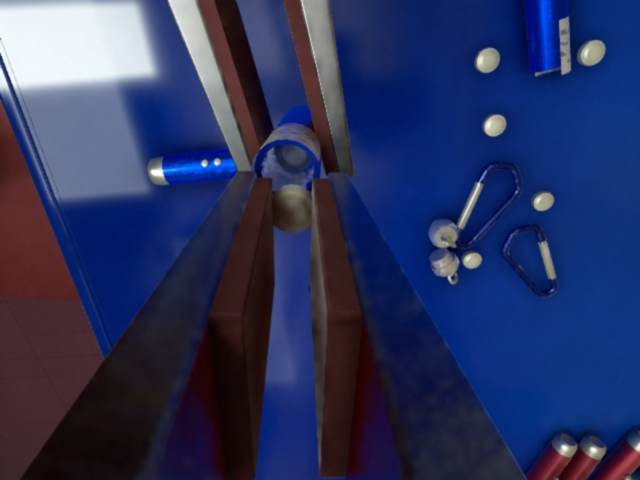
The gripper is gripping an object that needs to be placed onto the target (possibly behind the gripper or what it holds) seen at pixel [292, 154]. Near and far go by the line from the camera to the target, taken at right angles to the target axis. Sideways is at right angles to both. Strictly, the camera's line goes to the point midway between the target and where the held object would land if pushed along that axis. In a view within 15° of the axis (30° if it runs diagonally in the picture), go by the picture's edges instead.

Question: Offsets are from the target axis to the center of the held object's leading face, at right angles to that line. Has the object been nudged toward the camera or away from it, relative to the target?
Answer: Away from it
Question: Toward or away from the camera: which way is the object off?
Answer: Away from the camera
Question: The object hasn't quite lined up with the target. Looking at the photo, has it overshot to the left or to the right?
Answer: It has overshot to the right.
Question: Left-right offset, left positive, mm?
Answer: -4 mm
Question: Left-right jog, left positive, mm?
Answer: 4 mm
